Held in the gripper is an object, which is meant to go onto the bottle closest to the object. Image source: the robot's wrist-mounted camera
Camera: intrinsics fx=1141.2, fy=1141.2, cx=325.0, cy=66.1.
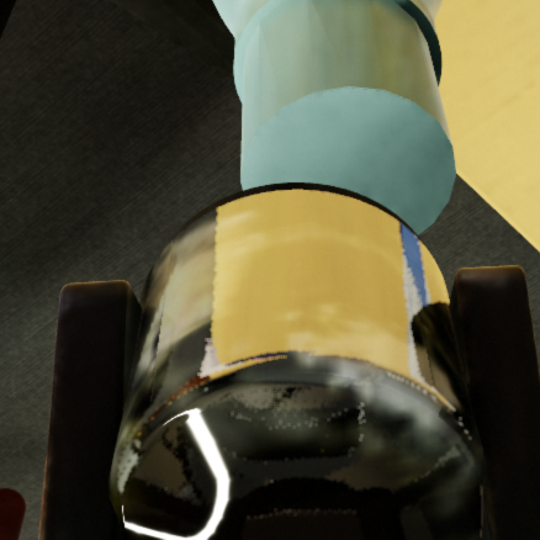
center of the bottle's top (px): (349, 178)
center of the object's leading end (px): (294, 309)
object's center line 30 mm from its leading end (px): (303, 496)
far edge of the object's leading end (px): (302, 422)
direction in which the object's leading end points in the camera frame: [-0.06, -0.42, 0.90]
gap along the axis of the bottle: 32.0 mm
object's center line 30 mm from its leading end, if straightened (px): (298, 519)
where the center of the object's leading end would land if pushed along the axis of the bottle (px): (291, 156)
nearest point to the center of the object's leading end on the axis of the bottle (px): (363, 333)
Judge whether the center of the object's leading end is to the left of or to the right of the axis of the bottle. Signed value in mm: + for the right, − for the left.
-8.3
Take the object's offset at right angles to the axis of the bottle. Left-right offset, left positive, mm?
8.3 mm
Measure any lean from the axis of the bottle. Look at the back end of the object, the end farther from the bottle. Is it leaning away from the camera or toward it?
Toward it
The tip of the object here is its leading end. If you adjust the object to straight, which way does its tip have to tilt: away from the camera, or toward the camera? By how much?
Toward the camera, 6.0 degrees
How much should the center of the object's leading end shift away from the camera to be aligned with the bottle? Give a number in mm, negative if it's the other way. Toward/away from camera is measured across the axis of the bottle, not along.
+4.7
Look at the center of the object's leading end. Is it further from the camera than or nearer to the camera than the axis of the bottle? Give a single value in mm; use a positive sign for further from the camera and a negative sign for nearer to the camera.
-4.7
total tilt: 6.2°
